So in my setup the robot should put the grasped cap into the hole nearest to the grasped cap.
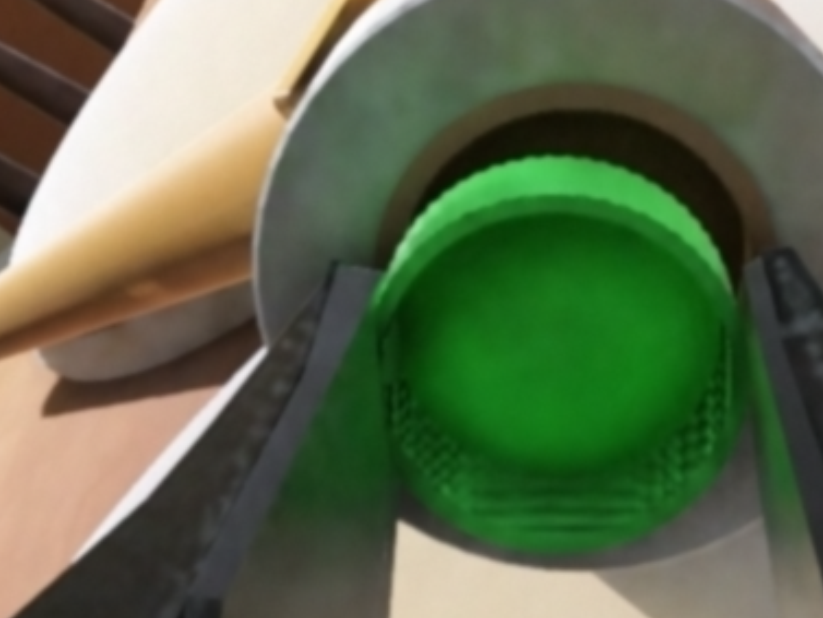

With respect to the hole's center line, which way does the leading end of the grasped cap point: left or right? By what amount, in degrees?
0°

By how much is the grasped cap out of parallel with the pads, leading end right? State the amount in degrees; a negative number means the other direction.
-1

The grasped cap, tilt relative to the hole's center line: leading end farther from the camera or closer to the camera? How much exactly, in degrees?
Closer, 1°

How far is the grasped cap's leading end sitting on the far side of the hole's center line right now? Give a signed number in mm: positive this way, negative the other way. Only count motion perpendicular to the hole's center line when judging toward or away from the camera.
2.5

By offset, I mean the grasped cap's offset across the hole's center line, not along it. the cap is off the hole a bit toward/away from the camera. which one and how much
away, 2.5 mm

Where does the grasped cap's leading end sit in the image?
[557, 317]

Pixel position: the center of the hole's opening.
[576, 279]

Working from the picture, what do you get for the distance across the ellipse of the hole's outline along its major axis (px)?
354 px

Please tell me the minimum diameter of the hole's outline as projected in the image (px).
332 px

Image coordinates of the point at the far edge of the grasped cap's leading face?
[556, 477]

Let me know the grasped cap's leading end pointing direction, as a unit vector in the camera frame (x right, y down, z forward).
[0.02, -0.20, 0.98]

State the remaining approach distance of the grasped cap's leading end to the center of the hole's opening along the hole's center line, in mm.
3.3 mm

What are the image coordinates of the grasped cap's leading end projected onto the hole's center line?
[576, 293]

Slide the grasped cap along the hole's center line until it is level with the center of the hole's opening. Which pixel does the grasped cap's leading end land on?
[557, 303]

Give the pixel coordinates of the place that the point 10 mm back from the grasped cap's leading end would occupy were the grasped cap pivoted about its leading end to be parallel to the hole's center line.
[556, 366]

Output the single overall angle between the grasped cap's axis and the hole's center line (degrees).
1°
